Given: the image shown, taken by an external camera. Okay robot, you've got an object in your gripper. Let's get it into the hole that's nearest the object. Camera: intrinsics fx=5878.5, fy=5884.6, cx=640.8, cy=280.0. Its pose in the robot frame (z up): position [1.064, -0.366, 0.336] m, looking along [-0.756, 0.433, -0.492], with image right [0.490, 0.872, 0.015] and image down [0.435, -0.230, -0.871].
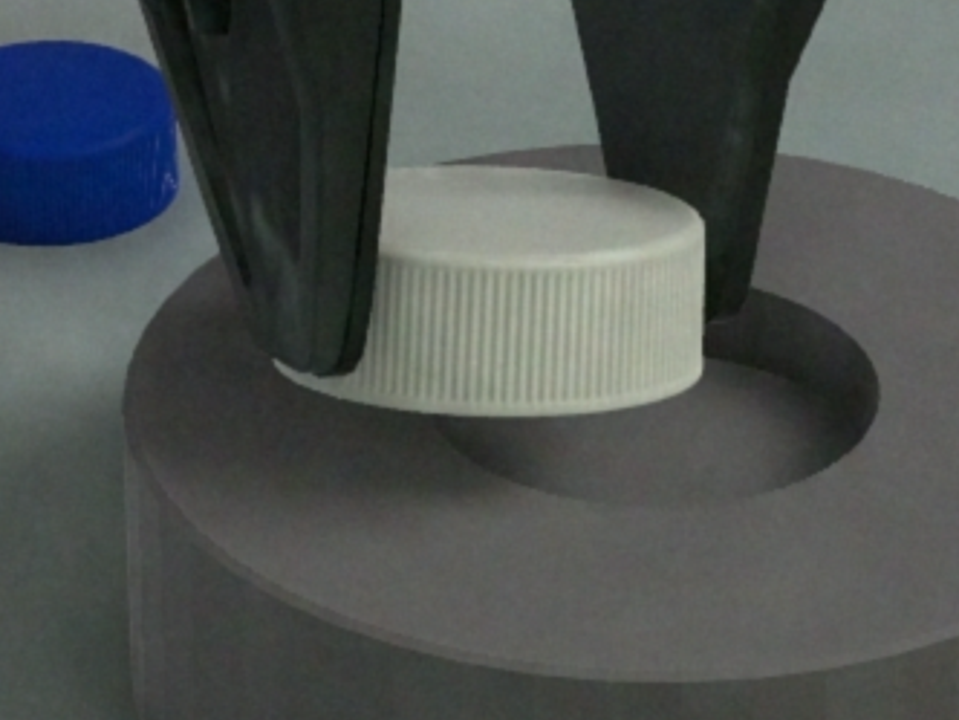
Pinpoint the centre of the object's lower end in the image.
(487, 363)

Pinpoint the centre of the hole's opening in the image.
(650, 386)

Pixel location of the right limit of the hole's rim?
(880, 388)

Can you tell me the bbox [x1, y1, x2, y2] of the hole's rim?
[421, 274, 879, 507]

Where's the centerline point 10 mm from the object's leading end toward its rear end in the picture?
(490, 265)

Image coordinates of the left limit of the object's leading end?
(272, 355)

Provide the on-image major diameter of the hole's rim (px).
458

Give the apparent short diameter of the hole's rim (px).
233

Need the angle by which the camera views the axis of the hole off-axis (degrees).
60

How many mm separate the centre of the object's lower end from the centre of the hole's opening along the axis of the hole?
8.1 mm

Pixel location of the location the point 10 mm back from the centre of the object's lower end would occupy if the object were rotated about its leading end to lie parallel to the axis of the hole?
(487, 275)

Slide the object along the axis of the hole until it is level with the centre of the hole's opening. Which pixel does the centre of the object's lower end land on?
(487, 433)

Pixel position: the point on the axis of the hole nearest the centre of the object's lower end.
(651, 317)

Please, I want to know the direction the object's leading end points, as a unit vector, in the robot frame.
[0.23, -0.16, -0.96]

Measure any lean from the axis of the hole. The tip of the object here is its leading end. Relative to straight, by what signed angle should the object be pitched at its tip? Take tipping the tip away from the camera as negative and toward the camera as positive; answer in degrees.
-16°

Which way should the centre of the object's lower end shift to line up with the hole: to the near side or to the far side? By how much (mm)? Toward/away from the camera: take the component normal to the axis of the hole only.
9.5 mm to the far side

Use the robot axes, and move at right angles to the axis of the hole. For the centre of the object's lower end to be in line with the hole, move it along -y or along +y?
+y

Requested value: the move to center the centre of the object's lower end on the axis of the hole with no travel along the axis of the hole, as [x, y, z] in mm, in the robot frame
[-0.3, 19.0, 0.0]

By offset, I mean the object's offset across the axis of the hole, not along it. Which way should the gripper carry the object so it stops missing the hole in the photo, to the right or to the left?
It should carry it to the right.
